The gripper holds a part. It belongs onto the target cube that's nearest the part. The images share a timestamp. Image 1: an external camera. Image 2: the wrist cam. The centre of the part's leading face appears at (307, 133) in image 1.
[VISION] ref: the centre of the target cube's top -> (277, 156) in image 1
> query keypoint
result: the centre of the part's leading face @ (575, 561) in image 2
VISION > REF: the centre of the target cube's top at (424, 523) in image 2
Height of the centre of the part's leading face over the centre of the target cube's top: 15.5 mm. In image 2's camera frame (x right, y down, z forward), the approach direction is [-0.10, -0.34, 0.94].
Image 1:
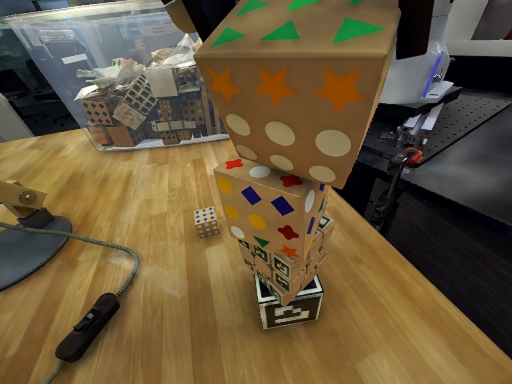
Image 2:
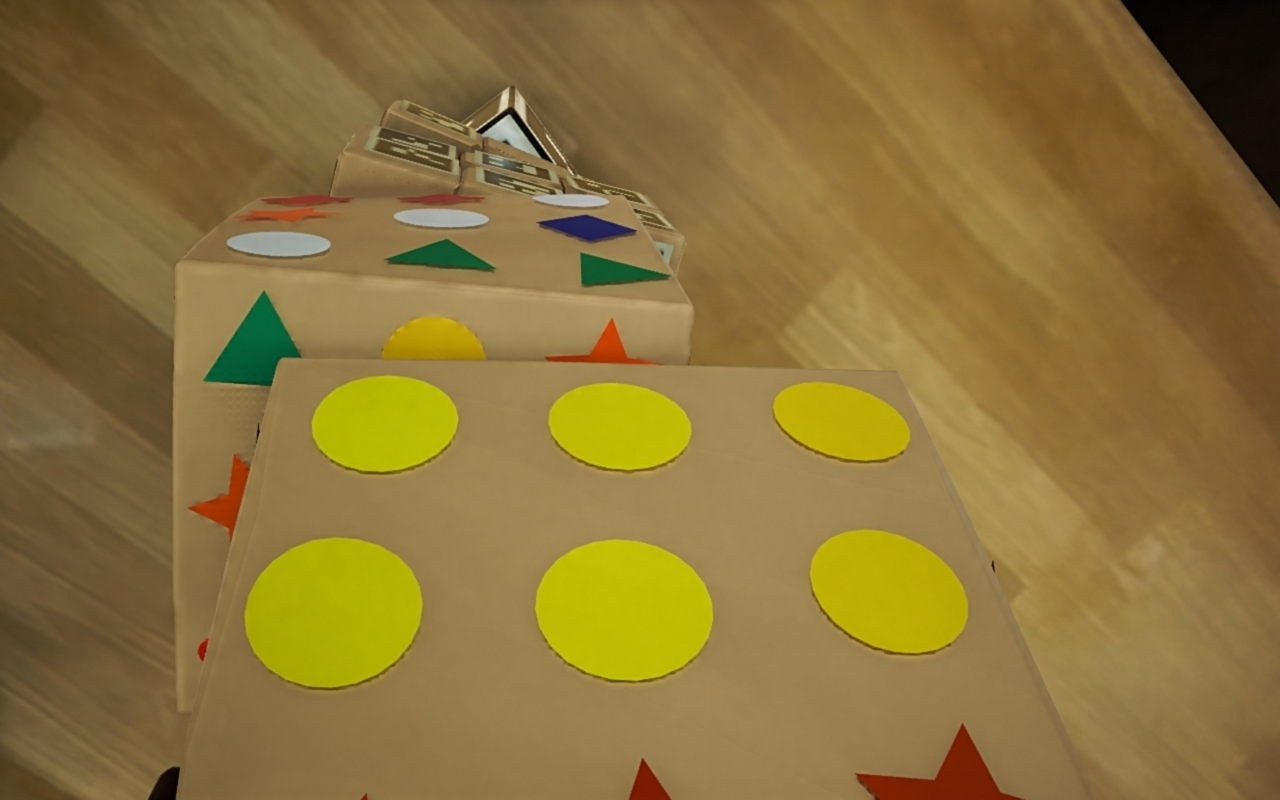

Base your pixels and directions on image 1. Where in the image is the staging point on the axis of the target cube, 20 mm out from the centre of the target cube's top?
(276, 124)
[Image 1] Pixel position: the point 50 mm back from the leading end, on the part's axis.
(304, 24)
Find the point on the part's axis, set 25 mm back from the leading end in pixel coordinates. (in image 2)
(601, 781)
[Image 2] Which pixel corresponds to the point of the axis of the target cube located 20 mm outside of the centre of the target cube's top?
(408, 612)
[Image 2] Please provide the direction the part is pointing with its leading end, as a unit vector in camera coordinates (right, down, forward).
[-0.13, -0.67, 0.73]
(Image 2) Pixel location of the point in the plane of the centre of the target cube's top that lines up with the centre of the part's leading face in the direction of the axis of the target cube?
(569, 498)
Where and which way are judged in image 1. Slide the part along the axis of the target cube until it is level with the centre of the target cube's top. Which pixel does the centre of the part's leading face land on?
(305, 158)
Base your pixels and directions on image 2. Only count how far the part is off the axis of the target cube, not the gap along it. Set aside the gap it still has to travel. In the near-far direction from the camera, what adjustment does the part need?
Move it farther from the camera.
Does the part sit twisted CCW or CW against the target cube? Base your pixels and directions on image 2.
It sits twisted 2° CCW.
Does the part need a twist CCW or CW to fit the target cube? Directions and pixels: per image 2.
It needs a 2° twist CW.
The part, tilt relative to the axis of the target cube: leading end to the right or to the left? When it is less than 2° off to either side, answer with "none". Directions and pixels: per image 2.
left
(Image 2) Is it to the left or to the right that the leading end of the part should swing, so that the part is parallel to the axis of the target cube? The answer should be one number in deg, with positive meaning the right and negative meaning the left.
4
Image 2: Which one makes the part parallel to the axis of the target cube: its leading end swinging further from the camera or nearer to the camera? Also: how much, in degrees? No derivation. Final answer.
further, 22°
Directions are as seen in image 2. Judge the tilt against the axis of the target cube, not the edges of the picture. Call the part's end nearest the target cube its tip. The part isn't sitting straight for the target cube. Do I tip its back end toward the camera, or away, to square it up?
Toward
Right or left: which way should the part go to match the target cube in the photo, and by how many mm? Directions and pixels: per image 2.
Left, 16 mm
